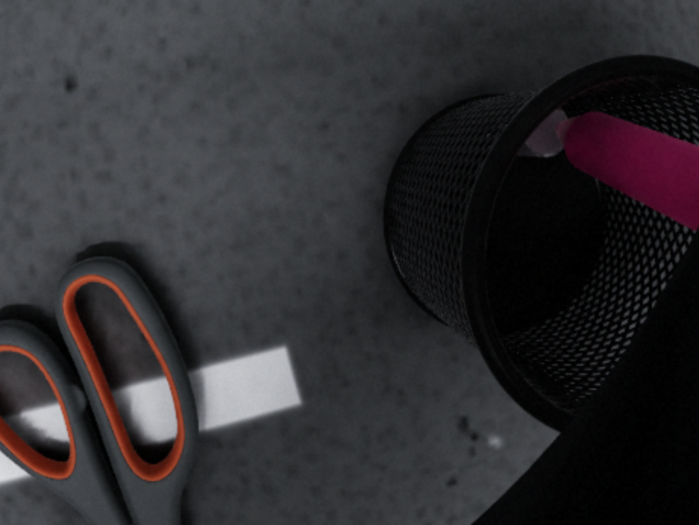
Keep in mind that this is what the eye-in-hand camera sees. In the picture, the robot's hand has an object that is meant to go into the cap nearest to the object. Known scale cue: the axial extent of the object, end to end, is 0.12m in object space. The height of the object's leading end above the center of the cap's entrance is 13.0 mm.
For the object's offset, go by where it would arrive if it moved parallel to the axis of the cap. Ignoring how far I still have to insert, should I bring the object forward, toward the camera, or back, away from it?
I should bring it back.
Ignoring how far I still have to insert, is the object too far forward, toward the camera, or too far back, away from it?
It's too far forward.
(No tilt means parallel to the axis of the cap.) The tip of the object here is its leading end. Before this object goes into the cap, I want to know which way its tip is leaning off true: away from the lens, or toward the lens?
Away from the lens
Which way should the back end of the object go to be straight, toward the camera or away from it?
Away from the camera, by 4.3°.
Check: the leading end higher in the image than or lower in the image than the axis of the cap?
Higher
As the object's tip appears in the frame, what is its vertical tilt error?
Tip tilted up
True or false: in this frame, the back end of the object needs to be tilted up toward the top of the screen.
True
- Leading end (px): (559, 127)
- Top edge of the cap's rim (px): (546, 105)
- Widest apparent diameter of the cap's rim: 48 px
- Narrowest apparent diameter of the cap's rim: 43 px
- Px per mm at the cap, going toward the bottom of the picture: 3.4
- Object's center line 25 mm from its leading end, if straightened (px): (603, 126)
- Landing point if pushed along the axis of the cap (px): (540, 127)
